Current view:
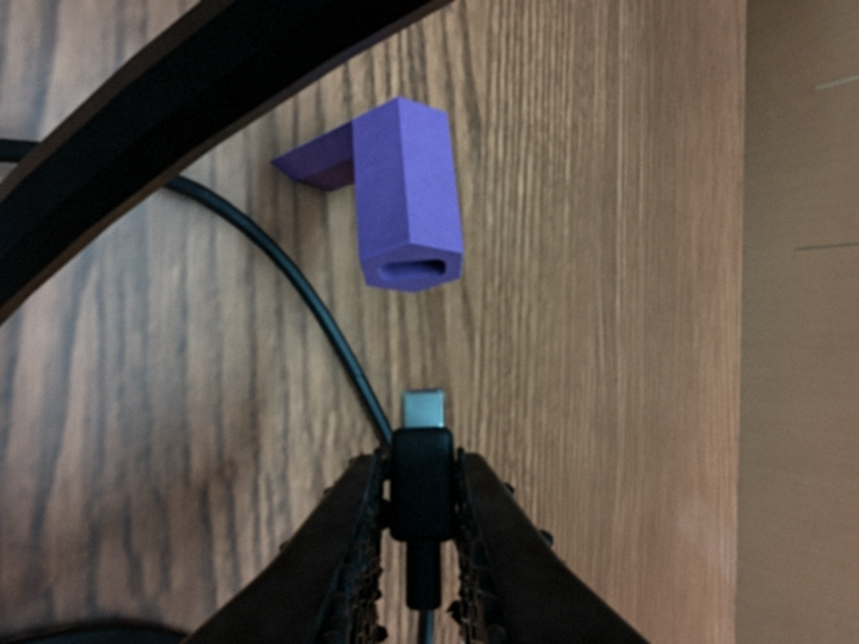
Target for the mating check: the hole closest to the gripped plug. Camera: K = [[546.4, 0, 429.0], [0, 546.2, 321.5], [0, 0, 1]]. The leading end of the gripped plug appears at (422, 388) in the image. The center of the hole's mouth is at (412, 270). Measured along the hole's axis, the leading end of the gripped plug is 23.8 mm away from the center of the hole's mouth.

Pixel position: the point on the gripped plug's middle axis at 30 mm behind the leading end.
(423, 568)

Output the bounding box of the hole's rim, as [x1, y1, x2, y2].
[378, 259, 446, 280]

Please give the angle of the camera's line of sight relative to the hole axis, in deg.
64°

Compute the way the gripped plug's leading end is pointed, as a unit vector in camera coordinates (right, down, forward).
[-0.01, -0.94, 0.33]

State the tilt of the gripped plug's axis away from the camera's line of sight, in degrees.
77°

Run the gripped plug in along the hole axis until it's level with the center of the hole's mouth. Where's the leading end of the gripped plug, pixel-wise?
(412, 271)

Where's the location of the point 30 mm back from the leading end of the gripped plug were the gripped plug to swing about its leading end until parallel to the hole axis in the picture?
(437, 567)

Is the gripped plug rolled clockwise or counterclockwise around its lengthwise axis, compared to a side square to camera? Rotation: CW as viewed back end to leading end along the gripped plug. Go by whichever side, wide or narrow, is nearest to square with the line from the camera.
counterclockwise

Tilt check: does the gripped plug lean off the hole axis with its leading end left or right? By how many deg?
right, 4°

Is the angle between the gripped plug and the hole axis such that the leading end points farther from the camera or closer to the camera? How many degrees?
closer, 1°

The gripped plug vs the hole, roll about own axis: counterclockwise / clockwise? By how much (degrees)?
counterclockwise, 10°
